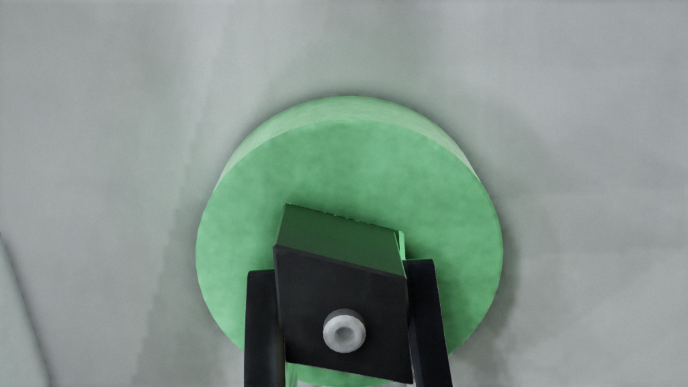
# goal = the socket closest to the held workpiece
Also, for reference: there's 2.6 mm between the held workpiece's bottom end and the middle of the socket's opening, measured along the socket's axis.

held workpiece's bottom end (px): (344, 264)
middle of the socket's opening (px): (349, 268)
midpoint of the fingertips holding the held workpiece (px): (344, 282)
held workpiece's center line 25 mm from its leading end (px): (346, 319)
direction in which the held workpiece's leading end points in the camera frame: [-0.01, -0.30, 0.95]
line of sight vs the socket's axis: 30°
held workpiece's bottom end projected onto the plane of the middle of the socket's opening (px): (344, 258)
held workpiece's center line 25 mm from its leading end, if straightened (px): (346, 330)
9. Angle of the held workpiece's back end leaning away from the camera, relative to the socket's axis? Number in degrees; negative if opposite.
-6
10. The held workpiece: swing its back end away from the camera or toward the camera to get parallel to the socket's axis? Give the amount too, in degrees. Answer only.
away, 6°
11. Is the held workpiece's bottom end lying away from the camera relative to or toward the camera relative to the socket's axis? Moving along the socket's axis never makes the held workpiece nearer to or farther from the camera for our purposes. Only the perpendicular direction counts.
toward
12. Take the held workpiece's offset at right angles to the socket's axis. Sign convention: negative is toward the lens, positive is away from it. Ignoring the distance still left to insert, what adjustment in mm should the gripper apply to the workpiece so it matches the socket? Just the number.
3
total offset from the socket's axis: 3 mm
